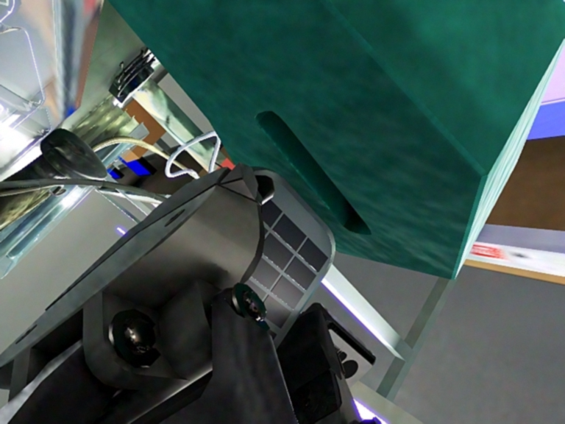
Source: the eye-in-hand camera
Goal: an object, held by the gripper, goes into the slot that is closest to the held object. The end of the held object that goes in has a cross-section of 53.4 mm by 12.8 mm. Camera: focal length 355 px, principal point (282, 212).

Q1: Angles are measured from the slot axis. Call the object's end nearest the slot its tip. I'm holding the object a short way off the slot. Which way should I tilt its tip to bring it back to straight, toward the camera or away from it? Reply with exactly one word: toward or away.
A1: away

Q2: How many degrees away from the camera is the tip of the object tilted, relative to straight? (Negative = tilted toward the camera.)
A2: -4°

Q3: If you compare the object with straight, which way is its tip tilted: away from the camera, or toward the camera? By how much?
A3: Toward the camera, 4 degrees

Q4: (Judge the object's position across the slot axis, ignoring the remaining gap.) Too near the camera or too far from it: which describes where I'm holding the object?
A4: Too far from it.

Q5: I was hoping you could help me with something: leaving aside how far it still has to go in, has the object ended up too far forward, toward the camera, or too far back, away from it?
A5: back

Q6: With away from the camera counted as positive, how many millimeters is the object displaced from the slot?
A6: 19 mm
